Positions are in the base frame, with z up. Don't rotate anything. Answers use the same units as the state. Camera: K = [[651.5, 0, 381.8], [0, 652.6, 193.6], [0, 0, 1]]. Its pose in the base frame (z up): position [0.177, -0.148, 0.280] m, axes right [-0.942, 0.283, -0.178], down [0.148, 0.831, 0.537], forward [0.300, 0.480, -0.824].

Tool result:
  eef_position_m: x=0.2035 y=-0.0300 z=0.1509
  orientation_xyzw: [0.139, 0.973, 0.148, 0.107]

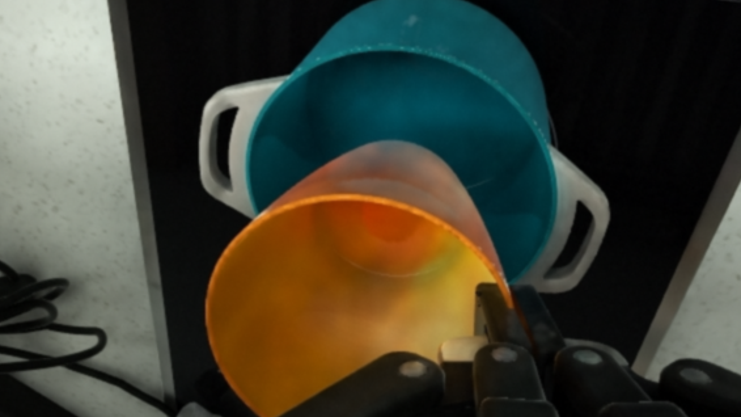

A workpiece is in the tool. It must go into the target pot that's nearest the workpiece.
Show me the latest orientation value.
[0.139, 0.973, 0.148, 0.107]

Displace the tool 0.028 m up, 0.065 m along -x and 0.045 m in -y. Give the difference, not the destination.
x=-0.0650 y=-0.0450 z=0.0280

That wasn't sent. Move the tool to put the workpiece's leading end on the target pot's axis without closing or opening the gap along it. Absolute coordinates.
x=0.2036 y=-0.0305 z=0.1509
